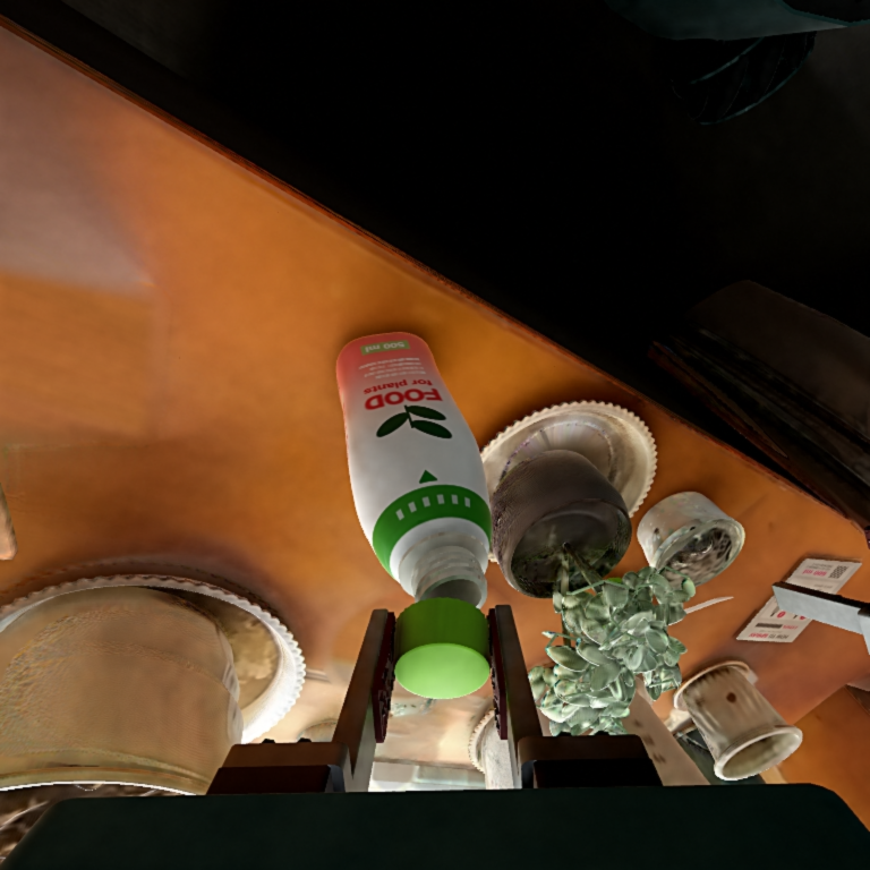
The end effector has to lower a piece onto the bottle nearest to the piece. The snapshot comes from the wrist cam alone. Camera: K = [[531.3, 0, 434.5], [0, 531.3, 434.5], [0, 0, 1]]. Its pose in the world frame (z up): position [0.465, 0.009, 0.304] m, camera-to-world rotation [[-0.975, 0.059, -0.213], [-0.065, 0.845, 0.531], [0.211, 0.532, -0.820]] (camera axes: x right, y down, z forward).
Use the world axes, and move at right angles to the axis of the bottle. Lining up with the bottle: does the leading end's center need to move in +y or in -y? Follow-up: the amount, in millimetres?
-y, 2 mm
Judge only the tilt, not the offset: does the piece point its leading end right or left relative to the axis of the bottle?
Right
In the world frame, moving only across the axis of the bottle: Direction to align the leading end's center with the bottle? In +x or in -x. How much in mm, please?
-x, 6 mm
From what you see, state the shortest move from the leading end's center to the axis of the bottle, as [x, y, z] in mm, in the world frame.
[-6.2, -2.2, 0.0]
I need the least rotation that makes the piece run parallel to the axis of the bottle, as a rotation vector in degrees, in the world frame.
[1, -12, 0]
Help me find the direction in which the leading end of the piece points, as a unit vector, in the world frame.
[-0.21, -0.03, -0.98]
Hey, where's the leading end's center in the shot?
[441, 628]
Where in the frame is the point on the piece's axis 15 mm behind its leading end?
[442, 669]
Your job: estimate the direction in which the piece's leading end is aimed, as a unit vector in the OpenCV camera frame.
[0.00, -0.55, 0.83]
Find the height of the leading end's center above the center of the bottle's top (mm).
9 mm
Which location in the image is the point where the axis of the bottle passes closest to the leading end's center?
[460, 621]
